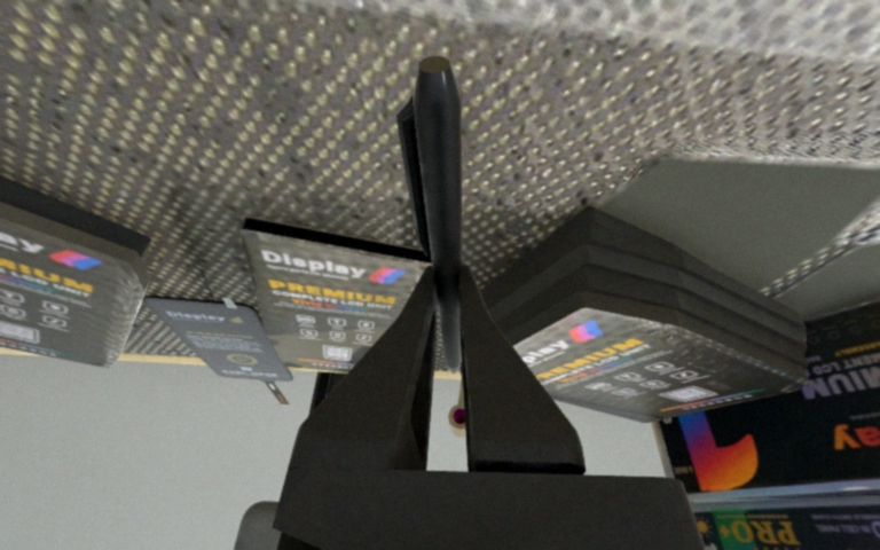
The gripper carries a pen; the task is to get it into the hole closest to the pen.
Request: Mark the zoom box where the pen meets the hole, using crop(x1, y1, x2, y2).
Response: crop(380, 310, 500, 430)
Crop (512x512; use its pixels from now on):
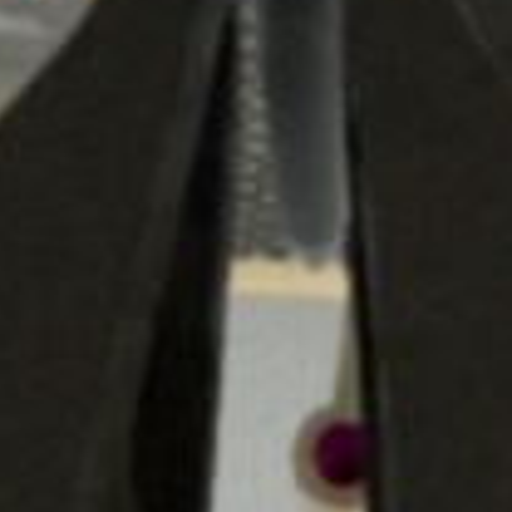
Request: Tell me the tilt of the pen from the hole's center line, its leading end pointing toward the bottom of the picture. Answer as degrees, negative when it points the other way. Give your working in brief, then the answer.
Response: Leading end at [315, 268]
50 mm back along its center line: [306, 114]
If it were straight, that would be at [300, 106]
The difference has a component of 8.1 px toward the bottom of the picture
At about 8.56 px/mm, that's 8.1 / 8.56 = 0.9 mm
Its tail end leans asin(0.9 / 50) = 1° that way, so its leading end points toward the top of the picture
Final answer: -1
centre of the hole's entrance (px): [344, 454]
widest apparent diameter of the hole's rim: 59 px
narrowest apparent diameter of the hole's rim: 56 px
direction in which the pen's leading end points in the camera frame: [0.05, 0.54, 0.84]
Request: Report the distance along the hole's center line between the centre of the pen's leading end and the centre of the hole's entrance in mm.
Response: Hard to tell when looking along the axis: roughly 68 to 99 mm. A look from the side would settle it.
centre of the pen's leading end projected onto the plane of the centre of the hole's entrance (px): [332, 441]
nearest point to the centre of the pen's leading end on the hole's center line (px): [332, 284]
